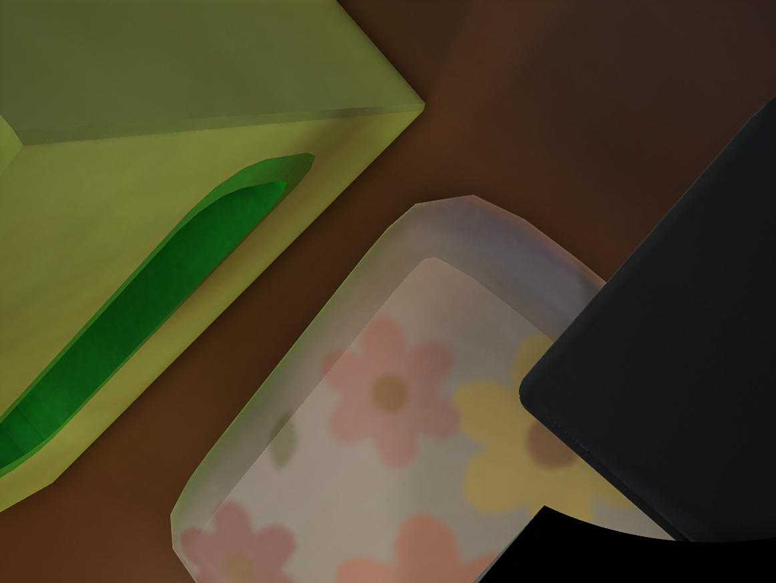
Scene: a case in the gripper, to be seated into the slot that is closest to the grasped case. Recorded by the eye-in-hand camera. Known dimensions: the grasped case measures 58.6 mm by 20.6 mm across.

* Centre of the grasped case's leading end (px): (295, 351)
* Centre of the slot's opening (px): (108, 344)
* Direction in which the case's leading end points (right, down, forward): [-0.75, -0.65, 0.11]
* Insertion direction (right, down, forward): [-0.65, -0.76, 0.04]
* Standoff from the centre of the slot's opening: 16 mm
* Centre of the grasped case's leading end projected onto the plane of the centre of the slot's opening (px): (210, 250)
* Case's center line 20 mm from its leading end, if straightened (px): (404, 480)

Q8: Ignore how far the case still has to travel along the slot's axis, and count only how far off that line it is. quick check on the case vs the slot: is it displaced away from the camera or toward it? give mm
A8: toward the camera, 6 mm

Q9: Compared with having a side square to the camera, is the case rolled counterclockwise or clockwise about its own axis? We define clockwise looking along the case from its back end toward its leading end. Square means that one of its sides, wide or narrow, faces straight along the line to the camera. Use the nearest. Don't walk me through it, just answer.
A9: Counterclockwise

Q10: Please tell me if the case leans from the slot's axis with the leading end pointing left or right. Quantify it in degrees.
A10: 8 deg left

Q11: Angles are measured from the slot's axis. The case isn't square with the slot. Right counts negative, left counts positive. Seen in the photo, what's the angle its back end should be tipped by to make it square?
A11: 8°

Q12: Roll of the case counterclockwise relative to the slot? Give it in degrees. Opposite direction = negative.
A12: -6
